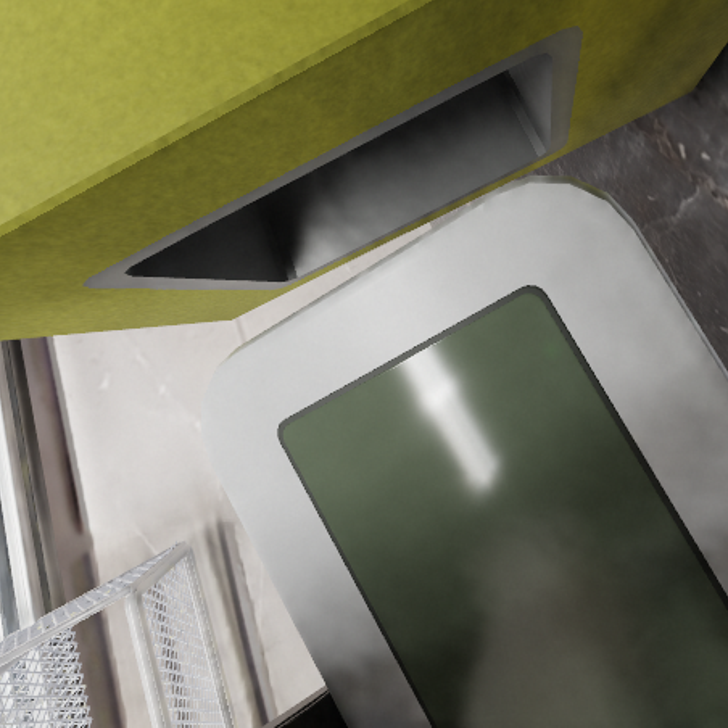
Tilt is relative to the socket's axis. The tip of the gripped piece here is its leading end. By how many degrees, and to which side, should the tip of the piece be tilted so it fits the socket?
7° to the right
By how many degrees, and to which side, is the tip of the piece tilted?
7° to the left
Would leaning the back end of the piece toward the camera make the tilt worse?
No
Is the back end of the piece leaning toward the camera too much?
No
